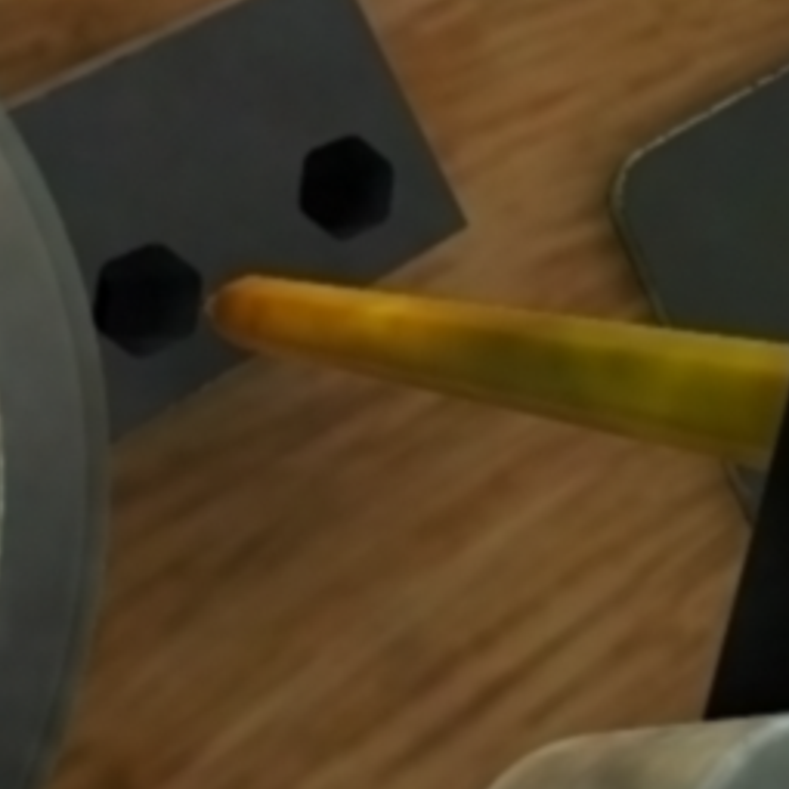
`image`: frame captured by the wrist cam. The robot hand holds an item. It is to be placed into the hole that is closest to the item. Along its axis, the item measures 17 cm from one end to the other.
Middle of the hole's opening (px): (148, 300)
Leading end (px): (203, 303)
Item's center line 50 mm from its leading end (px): (351, 328)
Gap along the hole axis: 0.009 m
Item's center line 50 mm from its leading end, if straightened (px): (387, 290)
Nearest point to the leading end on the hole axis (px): (175, 297)
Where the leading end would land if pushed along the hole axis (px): (175, 305)
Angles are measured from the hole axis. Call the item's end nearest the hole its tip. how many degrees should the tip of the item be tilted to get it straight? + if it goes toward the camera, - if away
+4.1°
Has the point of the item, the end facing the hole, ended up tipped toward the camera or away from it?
Away from it
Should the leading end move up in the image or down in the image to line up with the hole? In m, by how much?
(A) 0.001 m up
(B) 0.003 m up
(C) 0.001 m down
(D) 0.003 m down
A
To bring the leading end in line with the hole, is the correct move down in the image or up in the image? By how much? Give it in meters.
Up, 0.001 m
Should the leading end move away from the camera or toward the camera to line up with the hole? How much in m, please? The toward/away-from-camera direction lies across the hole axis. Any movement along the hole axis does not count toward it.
Toward, 0.003 m
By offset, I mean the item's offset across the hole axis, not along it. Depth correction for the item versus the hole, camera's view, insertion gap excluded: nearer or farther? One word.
nearer
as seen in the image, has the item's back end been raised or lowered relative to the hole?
it's been lowered.
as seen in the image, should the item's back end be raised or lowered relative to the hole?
it should be raised.
